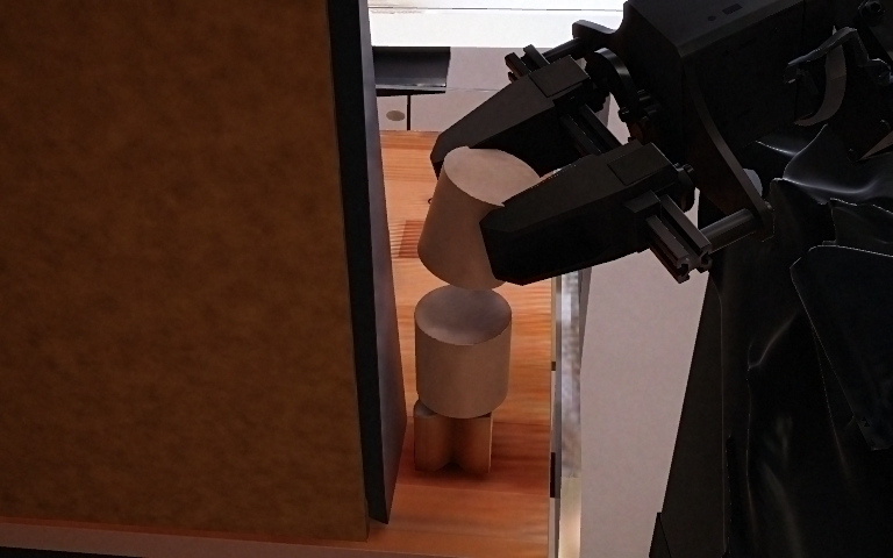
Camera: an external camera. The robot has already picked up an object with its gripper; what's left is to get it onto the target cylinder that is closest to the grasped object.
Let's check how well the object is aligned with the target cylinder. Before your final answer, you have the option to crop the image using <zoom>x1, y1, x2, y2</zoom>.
<zoom>330, 120, 610, 400</zoom>
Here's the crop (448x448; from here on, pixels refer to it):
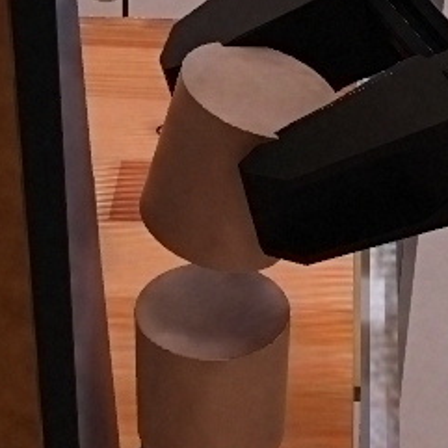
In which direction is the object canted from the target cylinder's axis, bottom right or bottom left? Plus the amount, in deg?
Left, 15.0 degrees
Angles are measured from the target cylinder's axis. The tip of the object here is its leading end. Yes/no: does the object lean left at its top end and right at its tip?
no
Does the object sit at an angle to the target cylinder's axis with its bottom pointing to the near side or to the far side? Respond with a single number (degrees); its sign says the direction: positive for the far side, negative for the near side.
1.6
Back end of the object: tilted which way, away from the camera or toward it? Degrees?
Toward the camera, 1.6°
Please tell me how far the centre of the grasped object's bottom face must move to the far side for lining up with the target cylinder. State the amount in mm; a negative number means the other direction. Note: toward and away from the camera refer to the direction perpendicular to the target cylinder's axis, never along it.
-5.6
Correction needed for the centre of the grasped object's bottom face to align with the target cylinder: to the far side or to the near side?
Near side
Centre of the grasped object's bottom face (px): (214, 221)
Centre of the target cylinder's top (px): (212, 308)
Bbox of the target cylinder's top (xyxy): [134, 261, 291, 359]
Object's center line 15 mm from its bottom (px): (237, 156)
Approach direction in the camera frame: [0.00, 0.80, 0.60]
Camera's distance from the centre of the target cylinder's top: 29.8 cm
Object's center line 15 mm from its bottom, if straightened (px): (215, 152)
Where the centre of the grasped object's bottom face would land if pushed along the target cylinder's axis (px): (213, 289)
